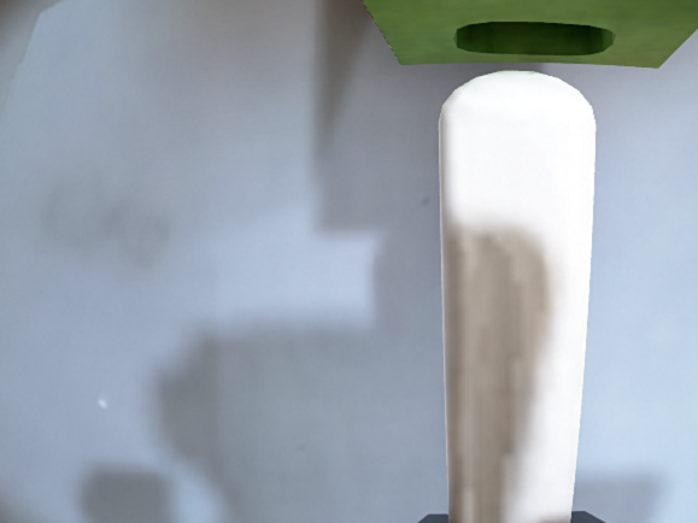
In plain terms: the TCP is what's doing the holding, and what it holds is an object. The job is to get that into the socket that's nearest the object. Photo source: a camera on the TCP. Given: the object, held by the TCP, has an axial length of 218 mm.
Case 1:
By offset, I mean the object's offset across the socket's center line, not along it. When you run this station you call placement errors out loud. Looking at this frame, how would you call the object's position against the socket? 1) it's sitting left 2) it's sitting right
1
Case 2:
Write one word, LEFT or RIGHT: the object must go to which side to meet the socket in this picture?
RIGHT
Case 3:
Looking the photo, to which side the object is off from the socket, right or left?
Left
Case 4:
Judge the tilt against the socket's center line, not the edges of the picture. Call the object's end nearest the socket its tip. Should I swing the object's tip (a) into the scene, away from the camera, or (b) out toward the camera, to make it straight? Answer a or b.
a
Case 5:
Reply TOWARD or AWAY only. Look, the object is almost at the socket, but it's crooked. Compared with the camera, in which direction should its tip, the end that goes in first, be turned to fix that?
AWAY
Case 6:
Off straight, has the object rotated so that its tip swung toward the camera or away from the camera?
Toward the camera
